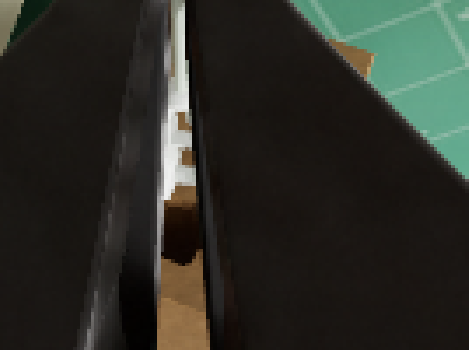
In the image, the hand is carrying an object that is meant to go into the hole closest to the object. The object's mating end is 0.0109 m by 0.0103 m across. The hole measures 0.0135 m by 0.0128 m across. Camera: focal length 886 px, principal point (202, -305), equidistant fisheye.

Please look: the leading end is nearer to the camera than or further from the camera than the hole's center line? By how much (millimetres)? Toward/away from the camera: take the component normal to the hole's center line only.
6 mm further
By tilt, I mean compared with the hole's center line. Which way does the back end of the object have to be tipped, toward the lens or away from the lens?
Away from the lens
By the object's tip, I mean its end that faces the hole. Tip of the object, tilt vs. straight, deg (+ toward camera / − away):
-10°
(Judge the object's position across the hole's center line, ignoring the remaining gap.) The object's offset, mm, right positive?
2 mm
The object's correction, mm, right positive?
-2 mm
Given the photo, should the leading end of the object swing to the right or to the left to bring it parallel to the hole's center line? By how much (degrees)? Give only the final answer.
11° left
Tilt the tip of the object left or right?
Left
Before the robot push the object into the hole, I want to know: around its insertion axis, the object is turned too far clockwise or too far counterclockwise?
Too far counterclockwise
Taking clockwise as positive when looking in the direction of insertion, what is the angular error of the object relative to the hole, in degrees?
-11°
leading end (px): (192, 186)
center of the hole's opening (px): (170, 225)
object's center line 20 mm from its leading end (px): (184, 132)
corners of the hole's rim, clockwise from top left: (152, 184), (217, 211), (190, 268), (121, 239)
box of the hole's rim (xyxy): [121, 184, 217, 268]
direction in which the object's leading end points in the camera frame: [0.05, 0.85, 0.53]
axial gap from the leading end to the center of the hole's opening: 5 mm
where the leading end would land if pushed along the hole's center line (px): (187, 201)
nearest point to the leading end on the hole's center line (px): (174, 211)
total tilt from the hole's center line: 14°
